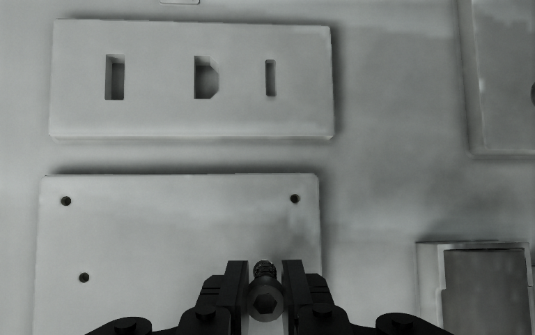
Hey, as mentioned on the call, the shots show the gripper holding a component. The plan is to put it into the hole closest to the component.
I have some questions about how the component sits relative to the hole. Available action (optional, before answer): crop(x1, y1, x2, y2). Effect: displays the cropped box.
crop(200, 230, 300, 330)
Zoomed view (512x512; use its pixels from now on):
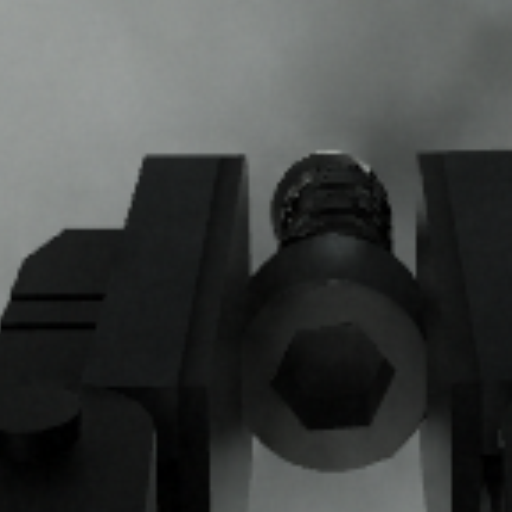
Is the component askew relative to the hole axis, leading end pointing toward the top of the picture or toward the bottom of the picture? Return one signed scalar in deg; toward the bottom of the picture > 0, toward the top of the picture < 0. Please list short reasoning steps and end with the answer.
Leading end at (336, 214)
20 mm back along its center line: (333, 324)
If it were straight, that would be at (367, 241)
The difference has a component of 84.2 px toward the bottom of the picture
At about 15.49 px/mm, that's 84.2 / 15.49 = 5.4 mm
Its tail end leans asin(5.4 / 20) = 16° that way, so its leading end points toward the top of the picture
Answer: -16
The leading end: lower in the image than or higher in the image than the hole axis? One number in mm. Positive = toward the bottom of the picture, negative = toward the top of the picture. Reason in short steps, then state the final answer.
Leading end at (336, 214), hole at (329, 211)
Gap along the axis ≈ 6.5 mm
Pushed straight in, it lands at (328, 206)
Its miss has a component of 4.7 px toward the top of the picture
Scale that way ≈ 13.18 px/mm
Offset = 4.7 / 13.18 = 0.4 mm
Answer: -0.4
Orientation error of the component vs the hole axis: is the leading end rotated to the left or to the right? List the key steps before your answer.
Leading end at (336, 214)
20 mm back along its center line: (333, 324)
If it were straight, that would be at (367, 241)
The difference has a component of 32.2 px to the left
At about 14.9 px/mm, that's 32.2 / 14.9 = 2.2 mm
Its tail end leans asin(2.2 / 20) = 6° that way, so its leading end points to the right
Answer: Right
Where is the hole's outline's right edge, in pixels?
(386, 210)
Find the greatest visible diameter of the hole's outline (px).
118
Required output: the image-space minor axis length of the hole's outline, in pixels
113
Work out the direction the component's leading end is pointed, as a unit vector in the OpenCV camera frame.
[0.01, -0.13, 0.99]
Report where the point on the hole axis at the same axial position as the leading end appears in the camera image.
(337, 218)
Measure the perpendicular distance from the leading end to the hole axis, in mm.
0.4
